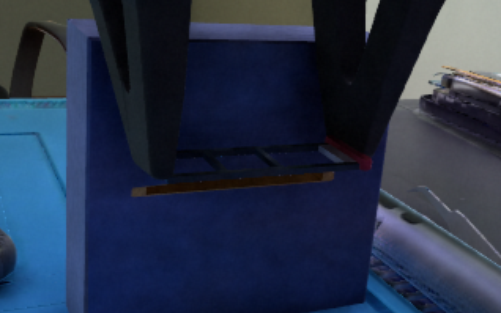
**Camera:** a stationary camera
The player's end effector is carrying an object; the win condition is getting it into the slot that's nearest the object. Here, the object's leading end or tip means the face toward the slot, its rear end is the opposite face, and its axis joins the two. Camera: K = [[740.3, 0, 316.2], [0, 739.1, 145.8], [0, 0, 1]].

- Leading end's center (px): (245, 144)
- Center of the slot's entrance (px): (240, 179)
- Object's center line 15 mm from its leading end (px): (275, 169)
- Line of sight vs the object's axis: 29°
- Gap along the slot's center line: 10.7 mm
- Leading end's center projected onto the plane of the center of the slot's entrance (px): (226, 129)
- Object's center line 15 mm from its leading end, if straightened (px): (276, 169)

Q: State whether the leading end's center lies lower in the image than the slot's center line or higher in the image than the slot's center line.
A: Higher

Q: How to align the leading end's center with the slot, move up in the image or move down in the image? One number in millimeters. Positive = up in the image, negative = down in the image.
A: -12.2

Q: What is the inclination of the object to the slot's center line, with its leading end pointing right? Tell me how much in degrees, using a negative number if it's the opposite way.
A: 0
